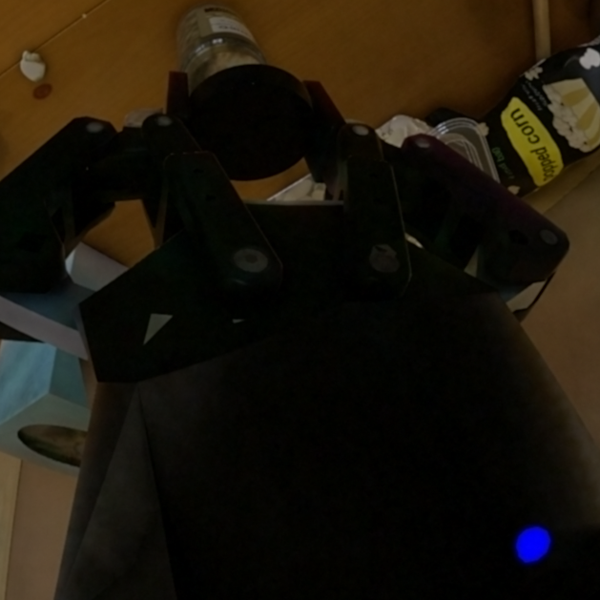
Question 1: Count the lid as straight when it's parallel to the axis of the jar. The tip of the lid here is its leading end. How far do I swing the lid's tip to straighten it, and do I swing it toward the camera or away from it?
13.3°, away from the camera

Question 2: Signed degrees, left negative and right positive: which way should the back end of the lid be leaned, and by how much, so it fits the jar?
+7.2°

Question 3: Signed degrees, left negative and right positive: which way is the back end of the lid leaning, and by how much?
-7.2°

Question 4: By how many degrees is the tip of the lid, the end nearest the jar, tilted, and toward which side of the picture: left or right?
7.2° to the right

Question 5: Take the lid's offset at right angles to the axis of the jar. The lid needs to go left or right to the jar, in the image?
Left

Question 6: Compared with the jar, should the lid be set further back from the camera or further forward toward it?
Further back
